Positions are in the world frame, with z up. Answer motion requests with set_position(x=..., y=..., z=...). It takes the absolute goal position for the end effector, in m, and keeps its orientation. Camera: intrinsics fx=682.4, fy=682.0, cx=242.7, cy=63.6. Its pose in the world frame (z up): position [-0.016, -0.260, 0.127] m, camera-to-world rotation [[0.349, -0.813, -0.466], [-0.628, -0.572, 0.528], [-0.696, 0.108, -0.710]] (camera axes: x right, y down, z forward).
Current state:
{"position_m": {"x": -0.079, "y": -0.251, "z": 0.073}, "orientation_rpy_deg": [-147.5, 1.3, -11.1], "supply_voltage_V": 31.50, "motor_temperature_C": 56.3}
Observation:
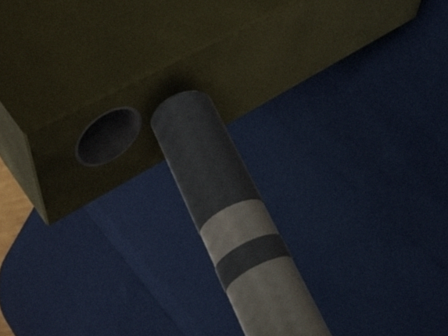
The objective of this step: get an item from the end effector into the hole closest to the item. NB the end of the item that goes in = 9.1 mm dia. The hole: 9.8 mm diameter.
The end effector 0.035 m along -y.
set_position(x=-0.079, y=-0.286, z=0.073)
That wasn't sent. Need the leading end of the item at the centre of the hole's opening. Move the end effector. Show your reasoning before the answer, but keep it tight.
Now at {"x": -0.079, "y": -0.251, "z": 0.073}
Move by {"x": -0.006, "y": 0.003, "z": 0.008}
x: -0.079 - 0.006 = -0.085
y: -0.251 + 0.003 = -0.248
z: 0.073 + 0.008 = 0.081
Final answer: set_position(x=-0.085, y=-0.248, z=0.081)
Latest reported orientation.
[-147.5, 1.3, -11.1]
